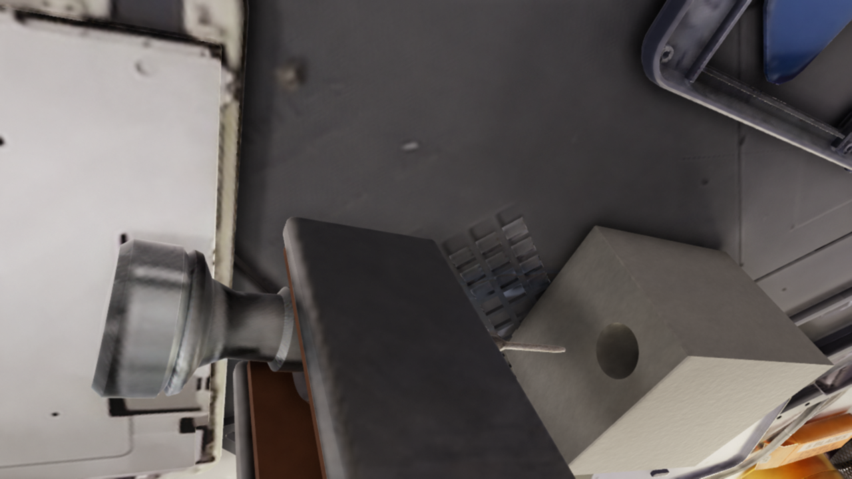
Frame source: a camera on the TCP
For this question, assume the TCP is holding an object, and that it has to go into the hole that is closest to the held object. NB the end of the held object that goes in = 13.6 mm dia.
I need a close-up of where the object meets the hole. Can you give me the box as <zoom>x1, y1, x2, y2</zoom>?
<zoom>390, 169, 700, 479</zoom>
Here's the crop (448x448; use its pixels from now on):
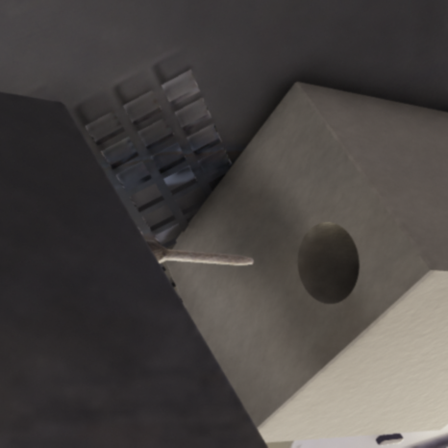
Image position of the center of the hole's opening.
[327, 262]
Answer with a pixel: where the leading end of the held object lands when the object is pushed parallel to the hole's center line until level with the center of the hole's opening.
[348, 267]
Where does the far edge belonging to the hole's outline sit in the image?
[297, 260]
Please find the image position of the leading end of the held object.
[252, 261]
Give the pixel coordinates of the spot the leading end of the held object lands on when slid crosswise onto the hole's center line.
[233, 256]
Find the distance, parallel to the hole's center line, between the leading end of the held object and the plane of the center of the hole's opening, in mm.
21.4 mm
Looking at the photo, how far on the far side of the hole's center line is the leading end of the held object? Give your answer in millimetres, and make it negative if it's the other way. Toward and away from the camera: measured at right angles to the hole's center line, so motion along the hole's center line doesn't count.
-4.7
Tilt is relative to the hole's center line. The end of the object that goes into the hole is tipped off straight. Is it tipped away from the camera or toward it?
away
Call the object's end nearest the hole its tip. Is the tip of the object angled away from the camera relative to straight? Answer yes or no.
yes
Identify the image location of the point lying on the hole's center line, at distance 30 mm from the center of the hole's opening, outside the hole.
[191, 253]
